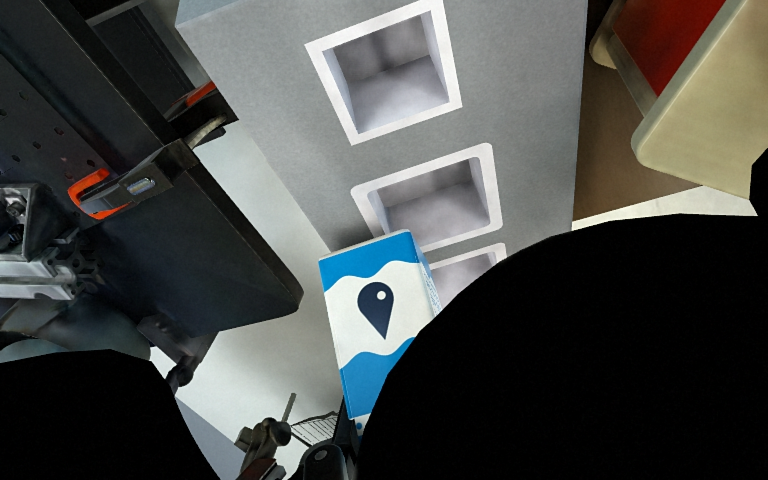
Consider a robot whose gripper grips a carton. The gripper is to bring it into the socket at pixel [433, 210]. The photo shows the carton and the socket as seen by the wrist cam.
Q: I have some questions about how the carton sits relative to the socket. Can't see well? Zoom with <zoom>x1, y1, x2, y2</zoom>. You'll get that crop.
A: <zoom>140, 50, 570, 480</zoom>
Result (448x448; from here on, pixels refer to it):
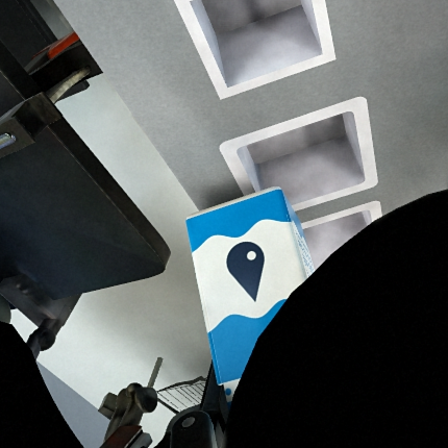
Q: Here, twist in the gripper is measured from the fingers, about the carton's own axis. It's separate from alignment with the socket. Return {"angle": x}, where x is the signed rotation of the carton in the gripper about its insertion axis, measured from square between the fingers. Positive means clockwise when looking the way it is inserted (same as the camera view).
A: {"angle": -2}
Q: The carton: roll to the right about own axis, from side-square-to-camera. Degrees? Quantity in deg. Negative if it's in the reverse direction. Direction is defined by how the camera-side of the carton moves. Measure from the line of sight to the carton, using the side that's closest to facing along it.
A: -11
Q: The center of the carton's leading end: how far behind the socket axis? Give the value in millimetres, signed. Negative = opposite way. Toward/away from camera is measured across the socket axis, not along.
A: 13.4
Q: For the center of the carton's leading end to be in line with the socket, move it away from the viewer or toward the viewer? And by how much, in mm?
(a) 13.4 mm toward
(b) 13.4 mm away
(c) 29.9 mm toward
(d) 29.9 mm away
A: a
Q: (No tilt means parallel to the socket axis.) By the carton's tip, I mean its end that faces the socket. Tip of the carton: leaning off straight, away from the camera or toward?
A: Toward
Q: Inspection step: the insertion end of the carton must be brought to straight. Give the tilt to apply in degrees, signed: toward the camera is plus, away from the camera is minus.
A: -11°
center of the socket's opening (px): (305, 166)
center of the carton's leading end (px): (244, 215)
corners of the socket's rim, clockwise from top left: (234, 148), (353, 109), (365, 182), (266, 213)
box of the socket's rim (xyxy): [234, 109, 365, 213]
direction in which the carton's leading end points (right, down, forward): [-0.23, -0.87, 0.44]
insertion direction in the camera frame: [-0.17, -0.78, 0.61]
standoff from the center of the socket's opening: 6.3 mm
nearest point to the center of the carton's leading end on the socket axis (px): (309, 178)
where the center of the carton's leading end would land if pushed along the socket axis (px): (242, 203)
